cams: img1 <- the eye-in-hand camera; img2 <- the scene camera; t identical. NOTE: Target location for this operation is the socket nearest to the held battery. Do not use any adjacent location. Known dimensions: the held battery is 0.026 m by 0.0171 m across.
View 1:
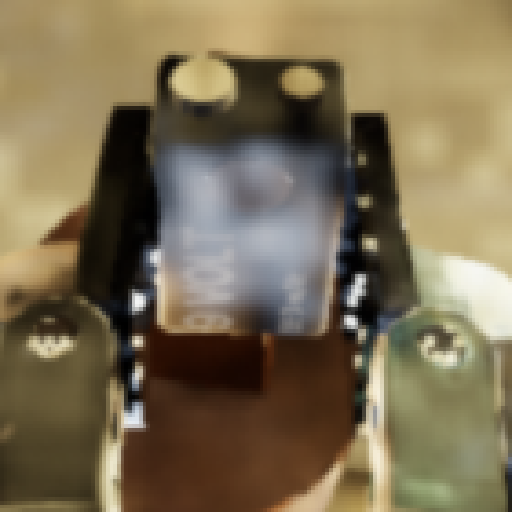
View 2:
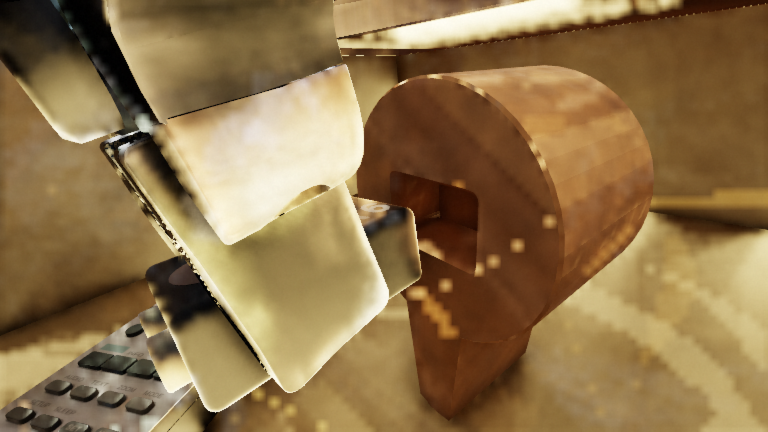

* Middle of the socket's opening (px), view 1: (191, 326)
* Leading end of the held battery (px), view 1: (243, 289)
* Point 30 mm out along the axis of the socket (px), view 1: (206, 222)
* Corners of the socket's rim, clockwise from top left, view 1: (120, 263), (279, 288), (269, 396), (95, 368)
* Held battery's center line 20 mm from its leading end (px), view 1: (246, 212)
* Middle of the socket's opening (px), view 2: (428, 218)
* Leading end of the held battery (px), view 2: (381, 231)
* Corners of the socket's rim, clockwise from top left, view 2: (388, 169), (479, 192), (475, 276), (393, 236)
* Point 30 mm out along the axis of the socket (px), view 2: (310, 265)
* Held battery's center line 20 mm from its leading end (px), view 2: (308, 268)
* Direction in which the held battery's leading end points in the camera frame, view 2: [0.73, -0.34, 0.59]
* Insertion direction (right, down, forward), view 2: [0.79, -0.29, 0.54]
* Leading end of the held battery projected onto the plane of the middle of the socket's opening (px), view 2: (408, 221)
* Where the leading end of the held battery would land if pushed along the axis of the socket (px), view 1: (238, 316)

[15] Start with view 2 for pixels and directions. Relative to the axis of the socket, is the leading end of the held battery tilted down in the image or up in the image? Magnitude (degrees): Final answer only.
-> 4.2° up

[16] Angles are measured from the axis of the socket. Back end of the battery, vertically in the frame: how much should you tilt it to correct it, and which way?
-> 4.2°, up

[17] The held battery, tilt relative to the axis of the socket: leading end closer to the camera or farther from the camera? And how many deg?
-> 3.2° farther

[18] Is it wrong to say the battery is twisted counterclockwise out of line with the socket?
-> No

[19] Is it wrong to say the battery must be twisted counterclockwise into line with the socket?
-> Yes

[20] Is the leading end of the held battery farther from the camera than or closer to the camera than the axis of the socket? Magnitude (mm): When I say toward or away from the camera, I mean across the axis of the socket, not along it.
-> 8 mm farther
